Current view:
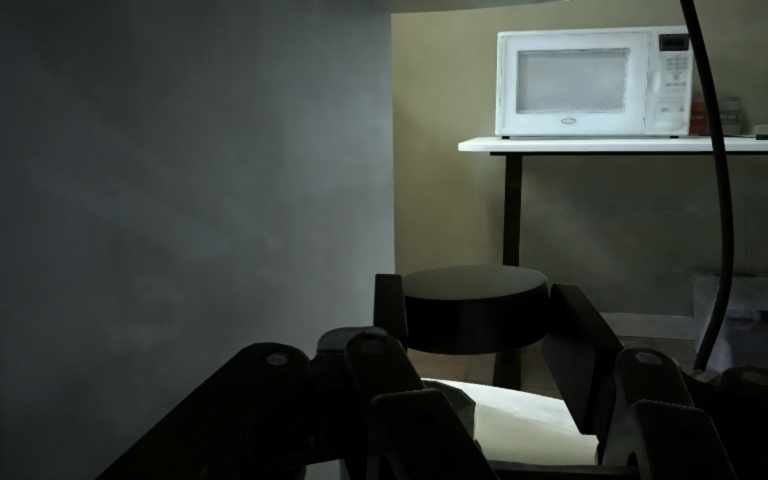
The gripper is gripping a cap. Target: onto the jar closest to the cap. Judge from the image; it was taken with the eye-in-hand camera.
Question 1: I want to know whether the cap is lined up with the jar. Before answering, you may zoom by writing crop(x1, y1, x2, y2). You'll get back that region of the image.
crop(318, 30, 768, 480)
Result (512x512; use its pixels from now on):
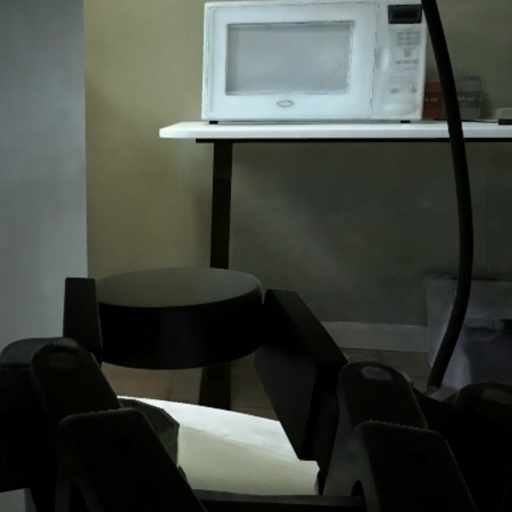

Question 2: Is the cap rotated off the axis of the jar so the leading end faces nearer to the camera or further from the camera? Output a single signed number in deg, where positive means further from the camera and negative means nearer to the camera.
-1

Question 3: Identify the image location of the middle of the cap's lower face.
(171, 341)

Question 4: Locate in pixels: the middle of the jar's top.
(104, 426)

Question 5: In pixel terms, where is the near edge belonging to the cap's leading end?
(176, 371)

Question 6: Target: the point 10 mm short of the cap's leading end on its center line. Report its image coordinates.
(169, 302)

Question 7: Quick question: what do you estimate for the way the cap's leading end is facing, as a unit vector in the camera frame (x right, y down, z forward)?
[0.08, 0.98, 0.15]

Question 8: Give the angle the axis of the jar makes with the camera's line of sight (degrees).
65°

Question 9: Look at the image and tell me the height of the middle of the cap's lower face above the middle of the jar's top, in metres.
0.0233 m

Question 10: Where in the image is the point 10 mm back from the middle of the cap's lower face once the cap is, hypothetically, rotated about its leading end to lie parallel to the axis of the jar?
(172, 302)

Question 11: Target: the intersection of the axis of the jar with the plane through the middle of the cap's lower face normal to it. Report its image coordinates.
(104, 339)

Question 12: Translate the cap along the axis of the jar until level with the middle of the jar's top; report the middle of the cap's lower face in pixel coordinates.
(170, 428)
